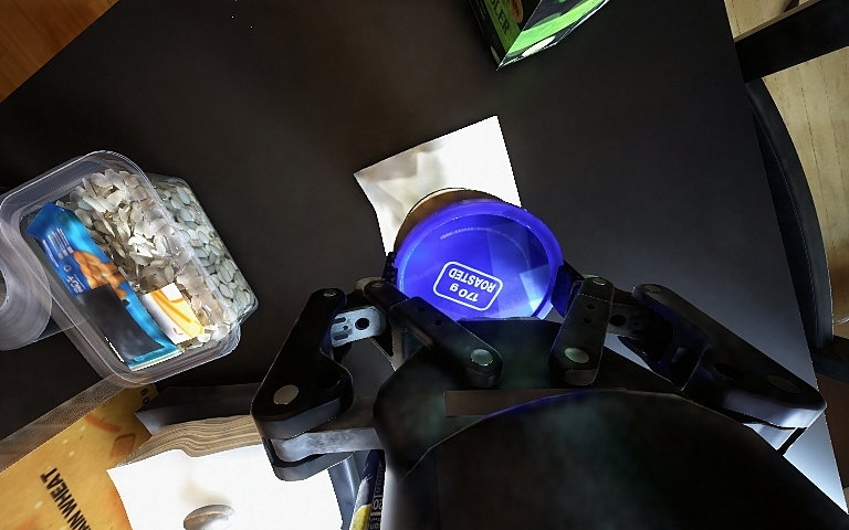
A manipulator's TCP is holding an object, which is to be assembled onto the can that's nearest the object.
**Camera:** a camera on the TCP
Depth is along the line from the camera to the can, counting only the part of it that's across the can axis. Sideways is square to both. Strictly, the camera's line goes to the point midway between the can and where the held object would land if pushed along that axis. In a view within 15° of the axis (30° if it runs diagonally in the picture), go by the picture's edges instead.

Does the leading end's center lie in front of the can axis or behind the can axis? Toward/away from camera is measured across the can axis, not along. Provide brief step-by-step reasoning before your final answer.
Leading end at [474, 279], can at [462, 262]
Gap along the axis ≈ 17.2 mm
Pushed straight on, it lands at [470, 270]
Its miss has a component of 10.7 px away from the viewer
Scale that way ≈ 1.62 px/mm
Offset = 10.7 / 1.62 = 6.6 mm
Answer: behind
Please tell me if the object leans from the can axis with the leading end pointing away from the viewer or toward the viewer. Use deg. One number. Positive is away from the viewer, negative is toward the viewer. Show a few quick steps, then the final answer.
Leading end at [474, 279]
10 mm back along its center line: [478, 289]
If it were straight, that would be at [477, 286]
The difference has a component of 3.7 px away from the viewer
At about 1.87 px/mm, that's 3.7 / 1.87 = 2.0 mm
Its tail end leans asin(2.0 / 10) = 12° that way, so its leading end points toward the viewer
Answer: -12
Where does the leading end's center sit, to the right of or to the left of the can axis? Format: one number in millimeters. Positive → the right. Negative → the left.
2.2
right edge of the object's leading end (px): [555, 248]
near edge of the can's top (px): [433, 195]
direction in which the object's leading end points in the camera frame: [-0.02, -0.45, 0.89]
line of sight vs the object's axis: 32°
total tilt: 12°
